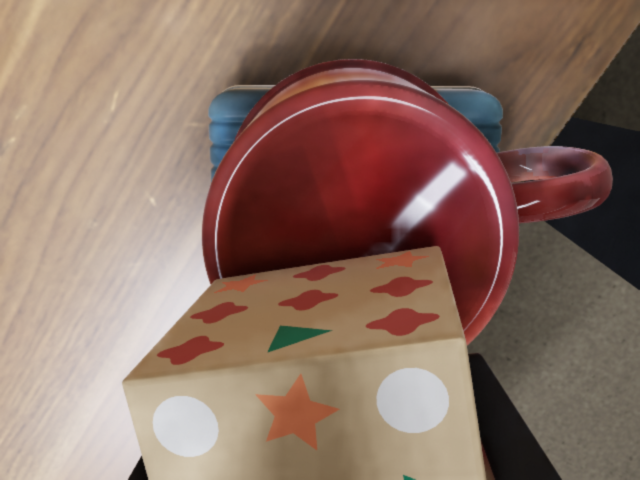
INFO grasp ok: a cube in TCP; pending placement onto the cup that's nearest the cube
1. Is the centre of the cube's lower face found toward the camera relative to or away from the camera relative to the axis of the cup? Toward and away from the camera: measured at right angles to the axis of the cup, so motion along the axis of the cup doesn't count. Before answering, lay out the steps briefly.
Leading end at (344,367), cup at (360,245)
Gap along the axis ≈ 7.4 mm
Pushed straight on, it lands at (343,354)
Its miss has a component of 107.3 px away from the camera
Scale that way ≈ 3.62 px/mm
Offset = 107.3 / 3.62 = 29.6 mm
Answer: Away
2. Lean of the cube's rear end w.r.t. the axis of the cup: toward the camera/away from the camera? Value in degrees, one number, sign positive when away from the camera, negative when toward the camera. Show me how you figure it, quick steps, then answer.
Leading end at (344,367)
30 mm back along its center line: (332,430)
If it were straight, that would be at (347,434)
The difference has a component of 4.6 px toward the camera
At about 4.24 px/mm, that's 4.6 / 4.24 = 1.1 mm
Its rear end leans asin(1.1 / 30) = 2° that way, so its leading end points away from the camera
Answer: -2
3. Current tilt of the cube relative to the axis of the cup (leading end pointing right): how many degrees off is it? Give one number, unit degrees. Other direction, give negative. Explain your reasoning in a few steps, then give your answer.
Leading end at (344,367)
30 mm back along its center line: (332,430)
If it were straight, that would be at (347,434)
The difference has a component of 13.8 px left
At about 4.8 px/mm, that's 13.8 / 4.8 = 2.9 mm
Its rear end leans asin(2.9 / 30) = 6° that way, so its leading end points right
Answer: 6
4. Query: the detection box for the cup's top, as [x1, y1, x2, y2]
[201, 81, 519, 387]
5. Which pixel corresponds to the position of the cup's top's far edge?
(371,388)
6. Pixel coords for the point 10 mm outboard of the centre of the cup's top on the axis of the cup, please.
(361,256)
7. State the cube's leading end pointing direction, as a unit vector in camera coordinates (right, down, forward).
[0.12, -0.24, 0.96]
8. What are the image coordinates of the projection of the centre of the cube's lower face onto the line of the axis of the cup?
(361,253)
